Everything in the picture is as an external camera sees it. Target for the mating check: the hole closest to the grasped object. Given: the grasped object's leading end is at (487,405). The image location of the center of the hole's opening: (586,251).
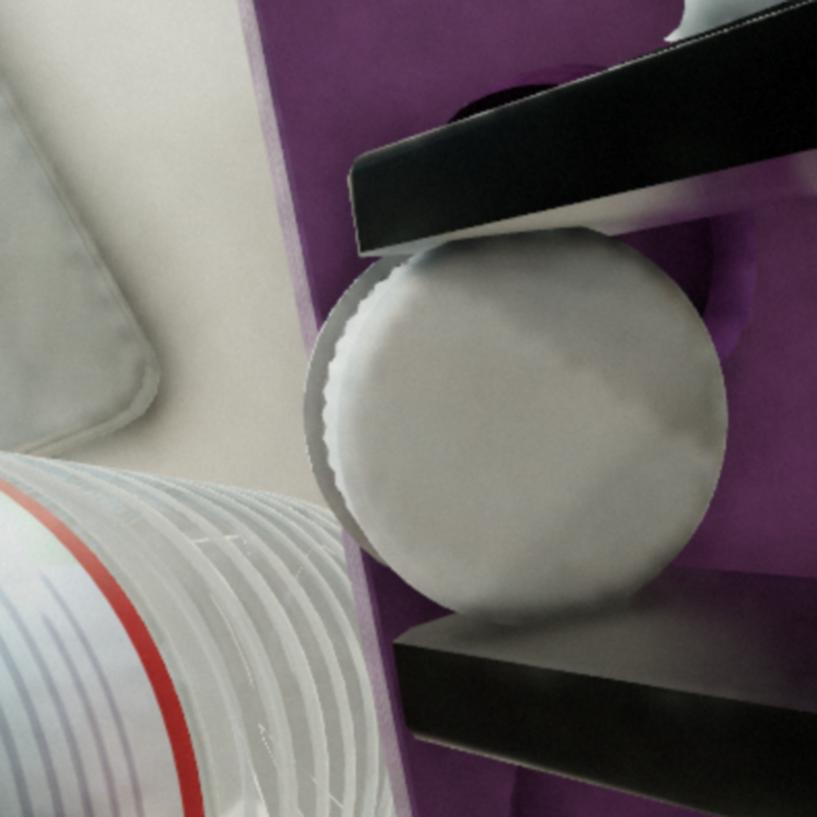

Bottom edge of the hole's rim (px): (586,440)
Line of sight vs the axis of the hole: 18°
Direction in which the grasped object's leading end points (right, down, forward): [-0.27, 0.04, 0.96]
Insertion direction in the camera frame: [-0.28, 0.02, 0.96]
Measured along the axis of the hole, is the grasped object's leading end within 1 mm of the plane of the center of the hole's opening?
No
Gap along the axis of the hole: 11.8 mm
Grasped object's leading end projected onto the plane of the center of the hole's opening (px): (455,393)
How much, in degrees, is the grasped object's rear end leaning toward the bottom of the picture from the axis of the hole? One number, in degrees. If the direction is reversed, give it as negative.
-1
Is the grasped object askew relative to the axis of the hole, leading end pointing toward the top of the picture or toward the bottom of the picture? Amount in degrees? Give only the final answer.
1° down
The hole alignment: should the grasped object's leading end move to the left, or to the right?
Right
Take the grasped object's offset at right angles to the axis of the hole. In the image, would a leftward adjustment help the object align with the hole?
No
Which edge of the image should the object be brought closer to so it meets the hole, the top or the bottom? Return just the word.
top
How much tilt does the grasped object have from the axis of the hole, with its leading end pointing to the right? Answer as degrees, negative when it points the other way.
+1
